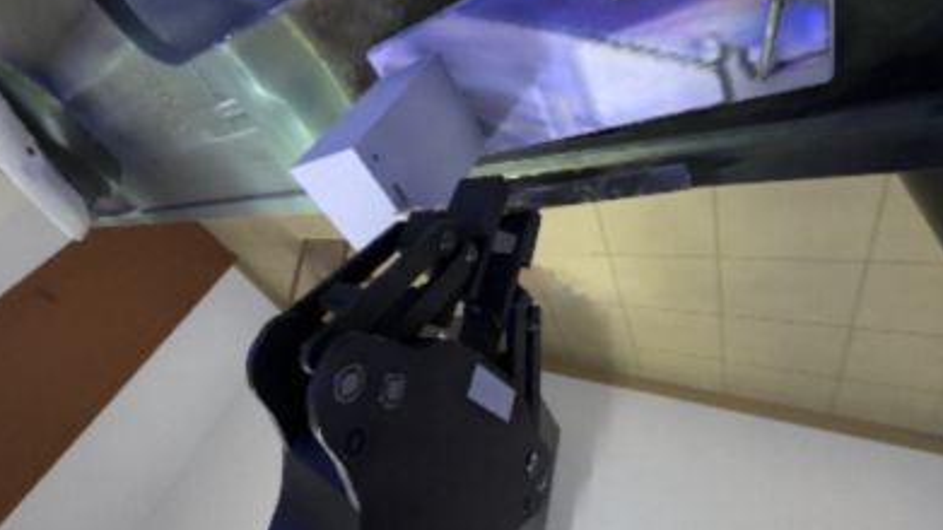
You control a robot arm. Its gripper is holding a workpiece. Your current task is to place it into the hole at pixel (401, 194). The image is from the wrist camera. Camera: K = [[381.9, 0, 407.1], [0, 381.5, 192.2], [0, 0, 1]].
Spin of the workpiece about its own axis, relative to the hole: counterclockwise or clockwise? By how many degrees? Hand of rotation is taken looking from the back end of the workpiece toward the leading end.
Hard to tell from this view: probably between 19.0° clockwise and 20.0° counterclockwise. A closer look or another angle would help.
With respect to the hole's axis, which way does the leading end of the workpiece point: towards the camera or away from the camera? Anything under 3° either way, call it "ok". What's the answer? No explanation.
ok
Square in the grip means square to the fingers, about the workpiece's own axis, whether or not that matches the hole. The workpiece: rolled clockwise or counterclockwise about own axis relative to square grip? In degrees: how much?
Unclear from this view: somewhere between 23.0° clockwise and 16.0° counterclockwise. A closer look or another angle would help.
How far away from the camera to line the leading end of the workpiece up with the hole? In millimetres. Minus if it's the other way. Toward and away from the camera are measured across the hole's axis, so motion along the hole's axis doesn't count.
4
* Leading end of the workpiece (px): (400, 219)
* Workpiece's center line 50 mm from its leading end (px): (518, 201)
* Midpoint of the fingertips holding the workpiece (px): (504, 191)
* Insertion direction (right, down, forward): [-0.75, 0.14, 0.65]
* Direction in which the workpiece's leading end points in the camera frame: [-0.74, 0.15, 0.65]
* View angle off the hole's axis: 48.6°
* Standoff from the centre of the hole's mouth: 1 mm
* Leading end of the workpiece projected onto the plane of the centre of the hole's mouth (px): (397, 219)
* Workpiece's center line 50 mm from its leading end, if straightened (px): (519, 203)
